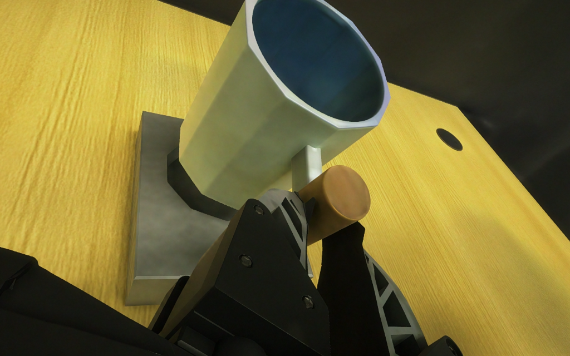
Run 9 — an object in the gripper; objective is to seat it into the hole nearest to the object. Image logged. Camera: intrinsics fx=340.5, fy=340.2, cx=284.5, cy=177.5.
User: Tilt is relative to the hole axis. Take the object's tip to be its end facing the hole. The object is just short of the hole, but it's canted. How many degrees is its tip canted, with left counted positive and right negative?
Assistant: +8°

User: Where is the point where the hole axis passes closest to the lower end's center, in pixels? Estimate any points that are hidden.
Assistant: (237, 142)

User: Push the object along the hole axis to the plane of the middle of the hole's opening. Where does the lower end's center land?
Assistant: (219, 188)

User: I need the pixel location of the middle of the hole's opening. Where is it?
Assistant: (221, 175)

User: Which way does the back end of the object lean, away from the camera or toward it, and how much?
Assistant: Toward the camera, 13 degrees.

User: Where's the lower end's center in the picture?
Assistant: (236, 155)

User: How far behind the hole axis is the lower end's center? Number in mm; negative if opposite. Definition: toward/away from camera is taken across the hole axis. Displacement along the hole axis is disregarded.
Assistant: -13.4

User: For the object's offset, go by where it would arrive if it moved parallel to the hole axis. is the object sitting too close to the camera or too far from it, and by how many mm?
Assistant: too close to the camera, 13.4 mm
